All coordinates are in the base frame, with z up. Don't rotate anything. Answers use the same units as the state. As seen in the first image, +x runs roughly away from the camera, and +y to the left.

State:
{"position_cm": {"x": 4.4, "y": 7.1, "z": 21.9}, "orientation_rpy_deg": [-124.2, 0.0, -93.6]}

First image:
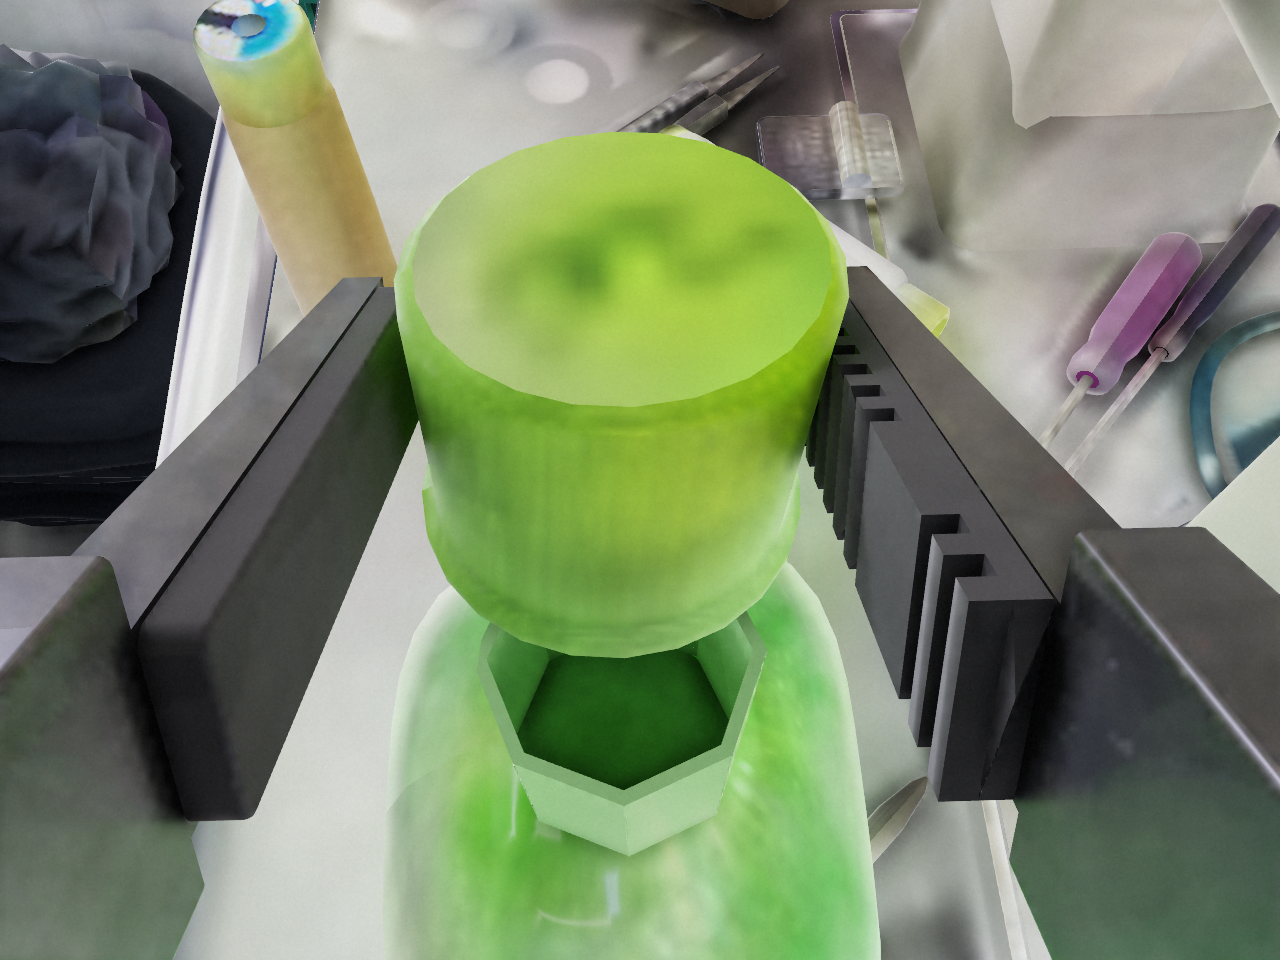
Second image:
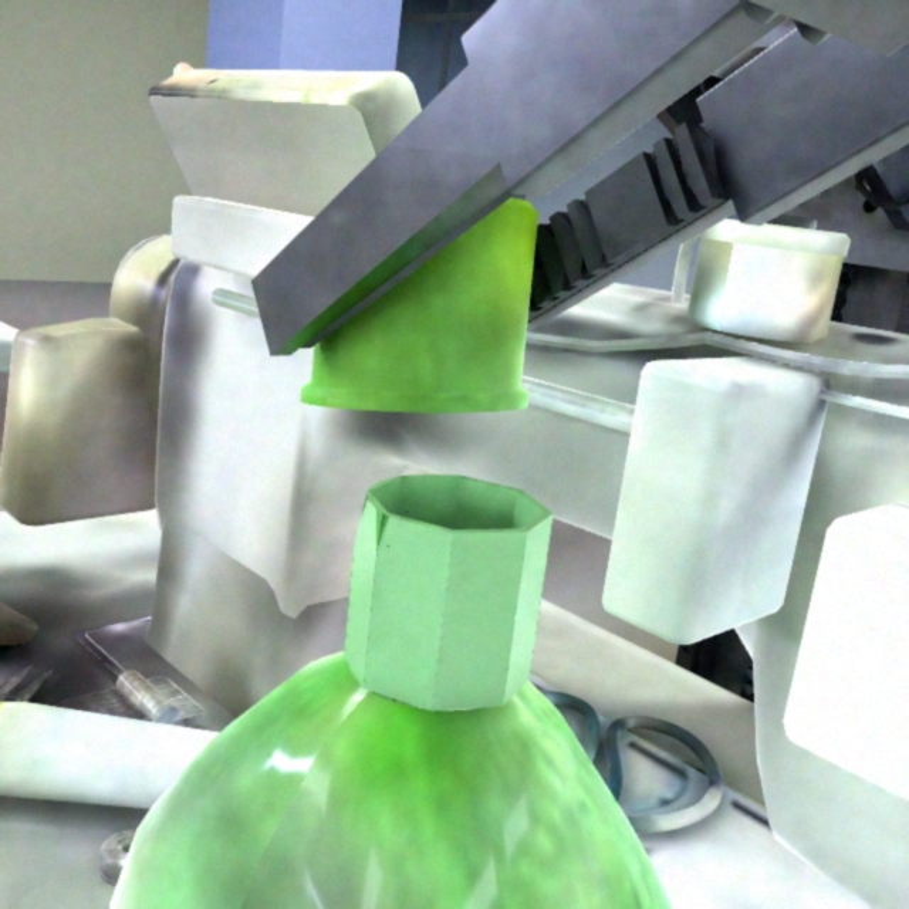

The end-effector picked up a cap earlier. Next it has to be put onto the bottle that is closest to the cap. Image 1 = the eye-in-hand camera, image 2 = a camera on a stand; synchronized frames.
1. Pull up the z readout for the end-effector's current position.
21.9

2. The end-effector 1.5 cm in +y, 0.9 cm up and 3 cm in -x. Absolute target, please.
{"x": 1.4, "y": 8.6, "z": 22.8}
